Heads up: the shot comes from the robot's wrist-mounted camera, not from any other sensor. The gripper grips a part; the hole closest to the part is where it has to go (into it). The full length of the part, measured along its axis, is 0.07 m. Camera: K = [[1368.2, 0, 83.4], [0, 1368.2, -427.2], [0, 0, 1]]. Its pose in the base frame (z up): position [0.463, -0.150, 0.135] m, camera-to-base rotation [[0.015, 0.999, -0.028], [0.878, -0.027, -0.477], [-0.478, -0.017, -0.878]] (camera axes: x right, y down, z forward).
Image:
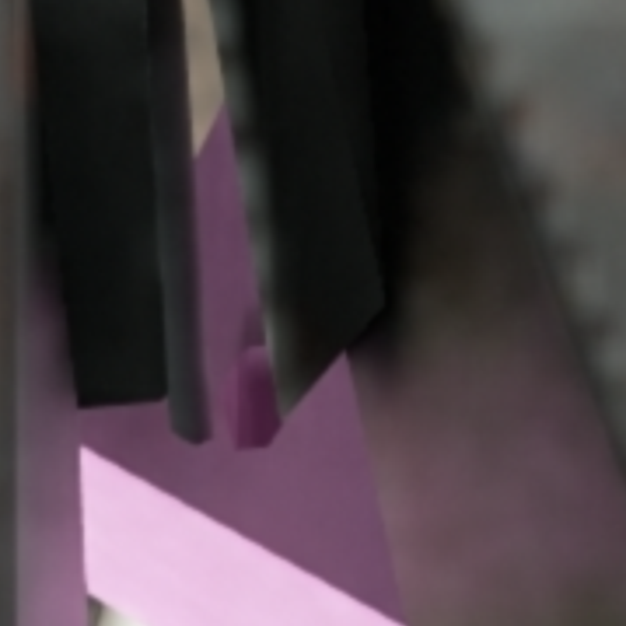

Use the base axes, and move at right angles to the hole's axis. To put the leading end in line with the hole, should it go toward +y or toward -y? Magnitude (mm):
1.9 mm +y
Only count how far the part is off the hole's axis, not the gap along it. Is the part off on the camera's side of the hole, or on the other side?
the camera's side
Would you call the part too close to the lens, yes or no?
Yes
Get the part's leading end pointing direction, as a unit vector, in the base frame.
[0.97, -0.02, -0.23]
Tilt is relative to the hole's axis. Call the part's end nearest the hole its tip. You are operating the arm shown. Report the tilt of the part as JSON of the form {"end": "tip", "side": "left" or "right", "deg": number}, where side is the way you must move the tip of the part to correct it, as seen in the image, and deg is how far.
{"end": "tip", "side": "left", "deg": 2.9}
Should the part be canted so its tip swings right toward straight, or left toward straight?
Left
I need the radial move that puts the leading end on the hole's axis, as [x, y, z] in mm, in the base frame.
[-1.8, 1.9, -3.3]
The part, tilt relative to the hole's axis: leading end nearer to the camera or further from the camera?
nearer
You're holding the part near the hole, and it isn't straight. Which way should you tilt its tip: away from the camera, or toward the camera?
away
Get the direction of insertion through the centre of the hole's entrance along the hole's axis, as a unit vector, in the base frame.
[0.79, -0.23, -0.57]
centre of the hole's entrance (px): (257, 393)
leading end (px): (202, 442)
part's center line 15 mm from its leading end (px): (175, 194)
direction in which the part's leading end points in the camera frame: [0.11, 0.98, 0.19]
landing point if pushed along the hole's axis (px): (202, 450)
